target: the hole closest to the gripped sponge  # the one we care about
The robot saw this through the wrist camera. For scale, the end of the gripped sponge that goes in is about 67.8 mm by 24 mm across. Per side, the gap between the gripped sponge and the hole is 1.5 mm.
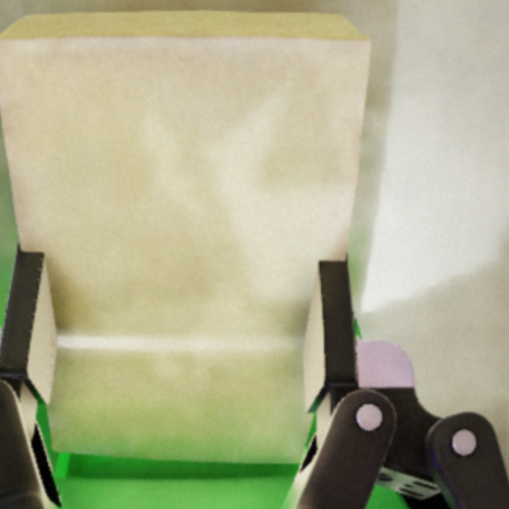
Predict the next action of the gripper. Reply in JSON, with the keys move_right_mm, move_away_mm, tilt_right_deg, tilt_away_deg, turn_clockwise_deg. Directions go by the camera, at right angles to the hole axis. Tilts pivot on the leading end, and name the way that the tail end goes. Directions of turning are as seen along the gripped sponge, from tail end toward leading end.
{"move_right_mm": 0.6, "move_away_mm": 0.2, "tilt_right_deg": -4, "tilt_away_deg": -3, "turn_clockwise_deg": -1}

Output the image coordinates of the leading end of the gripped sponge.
[178, 430]

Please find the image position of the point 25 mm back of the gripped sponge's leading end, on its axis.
[181, 366]

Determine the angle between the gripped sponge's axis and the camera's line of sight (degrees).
42°

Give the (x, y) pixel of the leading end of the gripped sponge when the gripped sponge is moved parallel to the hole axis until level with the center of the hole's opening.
[179, 442]

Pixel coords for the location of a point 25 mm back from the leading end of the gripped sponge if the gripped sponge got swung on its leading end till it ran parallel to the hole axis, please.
[173, 369]
